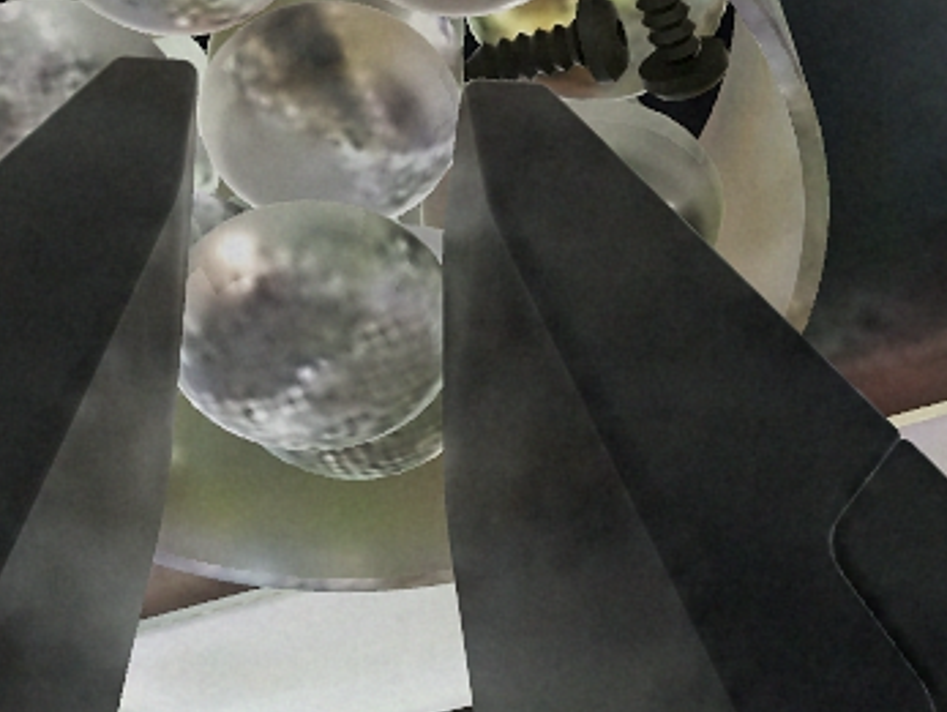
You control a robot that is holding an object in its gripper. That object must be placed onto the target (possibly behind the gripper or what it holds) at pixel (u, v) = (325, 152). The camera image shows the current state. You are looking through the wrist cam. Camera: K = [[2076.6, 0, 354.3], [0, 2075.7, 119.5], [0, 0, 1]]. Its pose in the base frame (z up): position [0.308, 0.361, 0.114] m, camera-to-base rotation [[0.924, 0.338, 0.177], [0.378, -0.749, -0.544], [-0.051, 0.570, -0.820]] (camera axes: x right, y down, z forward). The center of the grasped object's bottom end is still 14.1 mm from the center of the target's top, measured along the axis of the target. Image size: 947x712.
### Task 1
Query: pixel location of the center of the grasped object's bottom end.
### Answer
[310, 316]
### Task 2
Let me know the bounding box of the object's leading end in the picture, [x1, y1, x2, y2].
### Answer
[160, 196, 460, 428]
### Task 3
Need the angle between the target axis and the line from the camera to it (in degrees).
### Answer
35.9
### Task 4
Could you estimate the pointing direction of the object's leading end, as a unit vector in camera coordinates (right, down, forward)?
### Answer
[-0.01, -0.56, 0.83]
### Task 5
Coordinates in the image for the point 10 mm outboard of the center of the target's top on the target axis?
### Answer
[314, 260]
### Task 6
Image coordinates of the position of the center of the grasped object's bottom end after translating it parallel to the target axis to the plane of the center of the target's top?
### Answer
[327, 158]
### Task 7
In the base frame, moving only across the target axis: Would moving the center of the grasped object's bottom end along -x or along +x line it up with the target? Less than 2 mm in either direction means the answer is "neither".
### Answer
neither
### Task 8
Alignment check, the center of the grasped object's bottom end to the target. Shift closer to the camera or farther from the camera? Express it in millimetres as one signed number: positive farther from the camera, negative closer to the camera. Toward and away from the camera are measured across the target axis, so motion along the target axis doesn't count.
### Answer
-0.5
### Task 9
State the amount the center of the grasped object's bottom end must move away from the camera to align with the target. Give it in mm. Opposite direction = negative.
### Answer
-0.5
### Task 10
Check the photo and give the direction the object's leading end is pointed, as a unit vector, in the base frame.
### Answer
[-0.05, -0.03, -1.00]
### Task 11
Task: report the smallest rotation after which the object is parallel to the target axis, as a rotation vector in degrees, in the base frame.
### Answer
[2, -3, 0]
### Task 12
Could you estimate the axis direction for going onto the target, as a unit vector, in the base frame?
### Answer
[0.00, 0.00, -1.00]
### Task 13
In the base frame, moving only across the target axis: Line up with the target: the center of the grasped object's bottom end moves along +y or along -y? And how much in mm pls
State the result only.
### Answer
0.4 mm +y
